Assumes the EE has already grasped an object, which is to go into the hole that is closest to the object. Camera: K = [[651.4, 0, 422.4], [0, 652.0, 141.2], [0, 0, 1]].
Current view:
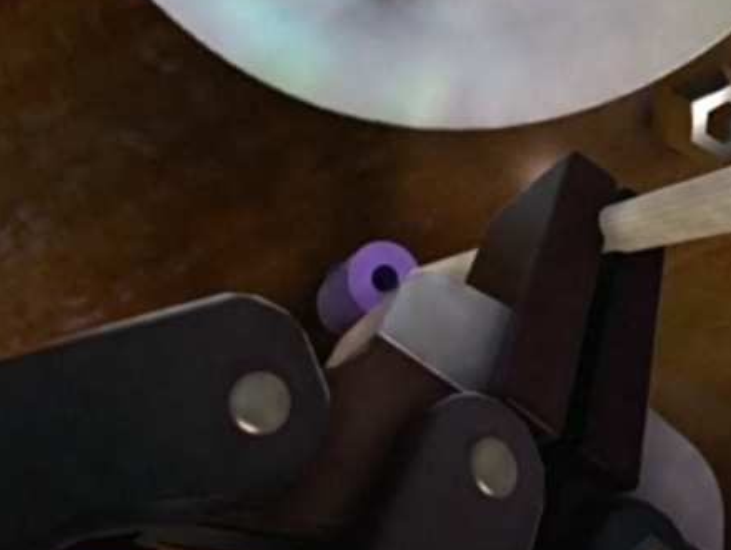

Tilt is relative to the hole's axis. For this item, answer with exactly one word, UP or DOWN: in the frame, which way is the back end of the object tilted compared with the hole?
DOWN
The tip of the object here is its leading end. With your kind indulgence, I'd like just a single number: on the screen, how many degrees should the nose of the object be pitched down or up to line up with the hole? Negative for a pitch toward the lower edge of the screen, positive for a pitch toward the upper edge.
-7°
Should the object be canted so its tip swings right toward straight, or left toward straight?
Left
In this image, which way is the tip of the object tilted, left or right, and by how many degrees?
Right, 3 degrees
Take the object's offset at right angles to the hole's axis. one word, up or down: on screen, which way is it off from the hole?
down
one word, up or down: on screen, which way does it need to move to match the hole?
up
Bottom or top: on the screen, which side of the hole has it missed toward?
bottom
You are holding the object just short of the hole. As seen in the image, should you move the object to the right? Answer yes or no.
No
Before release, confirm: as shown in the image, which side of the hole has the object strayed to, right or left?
Right
